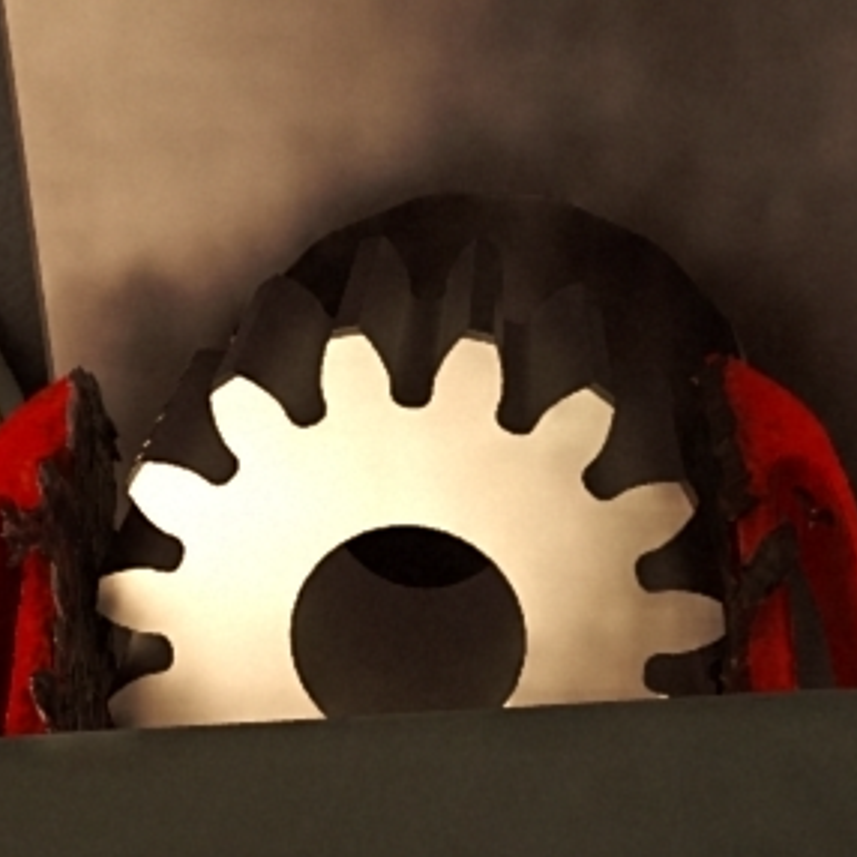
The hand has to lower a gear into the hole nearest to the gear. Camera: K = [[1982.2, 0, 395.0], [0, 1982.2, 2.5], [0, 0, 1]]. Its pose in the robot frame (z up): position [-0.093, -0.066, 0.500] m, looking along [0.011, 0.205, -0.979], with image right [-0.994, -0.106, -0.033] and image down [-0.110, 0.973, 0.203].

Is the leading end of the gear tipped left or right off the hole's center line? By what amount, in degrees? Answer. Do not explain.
Right, 1.5°

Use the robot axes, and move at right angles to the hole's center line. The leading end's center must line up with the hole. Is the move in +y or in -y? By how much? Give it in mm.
0 mm

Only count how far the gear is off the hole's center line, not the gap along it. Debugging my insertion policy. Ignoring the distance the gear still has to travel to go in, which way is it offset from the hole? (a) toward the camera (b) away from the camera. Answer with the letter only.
a

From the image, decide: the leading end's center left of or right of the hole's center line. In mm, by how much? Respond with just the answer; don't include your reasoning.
Left, 5 mm

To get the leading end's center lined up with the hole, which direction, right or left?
Right

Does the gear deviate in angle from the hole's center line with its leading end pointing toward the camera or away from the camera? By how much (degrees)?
Away, 4.5°

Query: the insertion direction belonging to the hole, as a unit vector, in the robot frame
[0.00, 0.00, -1.00]

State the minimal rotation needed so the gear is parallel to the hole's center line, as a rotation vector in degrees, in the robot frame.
[-4, -2, 0]

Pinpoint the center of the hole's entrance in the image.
(484, 460)

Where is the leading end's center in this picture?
(424, 494)

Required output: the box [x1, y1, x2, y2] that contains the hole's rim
[204, 192, 764, 711]

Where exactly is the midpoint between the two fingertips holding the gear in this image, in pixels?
(414, 432)

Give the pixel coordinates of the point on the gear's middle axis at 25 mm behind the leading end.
(407, 635)

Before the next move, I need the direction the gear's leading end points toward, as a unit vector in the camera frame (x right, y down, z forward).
[0.06, -0.13, 0.99]

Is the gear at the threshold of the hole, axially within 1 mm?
No

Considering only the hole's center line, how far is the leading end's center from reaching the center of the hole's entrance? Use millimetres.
8 mm

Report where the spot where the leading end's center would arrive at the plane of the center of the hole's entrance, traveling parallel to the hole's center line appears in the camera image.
(426, 450)

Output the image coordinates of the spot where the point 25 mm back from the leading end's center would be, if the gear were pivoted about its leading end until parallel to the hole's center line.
(417, 663)
